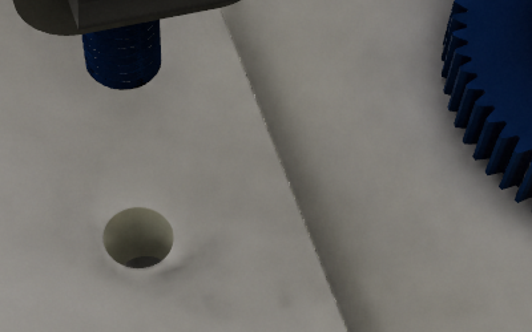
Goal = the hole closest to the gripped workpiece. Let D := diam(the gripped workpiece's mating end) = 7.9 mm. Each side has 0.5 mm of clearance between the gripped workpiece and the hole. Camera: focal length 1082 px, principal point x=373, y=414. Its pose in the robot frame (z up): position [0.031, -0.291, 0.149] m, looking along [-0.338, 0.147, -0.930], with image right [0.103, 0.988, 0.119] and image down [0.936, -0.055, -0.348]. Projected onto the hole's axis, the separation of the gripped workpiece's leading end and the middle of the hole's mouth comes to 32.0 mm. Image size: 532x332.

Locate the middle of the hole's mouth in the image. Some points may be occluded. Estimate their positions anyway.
x=138, y=237

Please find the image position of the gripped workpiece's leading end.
x=123, y=60

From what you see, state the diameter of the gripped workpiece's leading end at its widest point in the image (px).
77 px

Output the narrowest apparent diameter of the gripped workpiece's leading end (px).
60 px

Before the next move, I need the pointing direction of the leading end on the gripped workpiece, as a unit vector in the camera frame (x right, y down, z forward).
[-0.15, 0.37, 0.92]

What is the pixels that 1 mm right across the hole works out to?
7.7

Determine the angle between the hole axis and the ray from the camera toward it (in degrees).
29.9°

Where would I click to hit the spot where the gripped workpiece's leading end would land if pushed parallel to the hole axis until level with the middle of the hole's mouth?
x=146, y=216

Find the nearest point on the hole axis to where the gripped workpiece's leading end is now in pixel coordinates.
x=113, y=84

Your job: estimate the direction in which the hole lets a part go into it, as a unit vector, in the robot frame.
[0.00, 0.00, -1.00]

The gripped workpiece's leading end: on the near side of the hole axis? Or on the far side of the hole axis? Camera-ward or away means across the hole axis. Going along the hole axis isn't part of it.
Far side

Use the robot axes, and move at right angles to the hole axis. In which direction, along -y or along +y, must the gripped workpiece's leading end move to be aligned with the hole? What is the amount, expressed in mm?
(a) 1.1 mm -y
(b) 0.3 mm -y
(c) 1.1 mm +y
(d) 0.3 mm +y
a

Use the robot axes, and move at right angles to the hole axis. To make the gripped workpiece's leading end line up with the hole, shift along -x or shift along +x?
+x

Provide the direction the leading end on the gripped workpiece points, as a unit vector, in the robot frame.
[0.02, -0.04, -1.00]
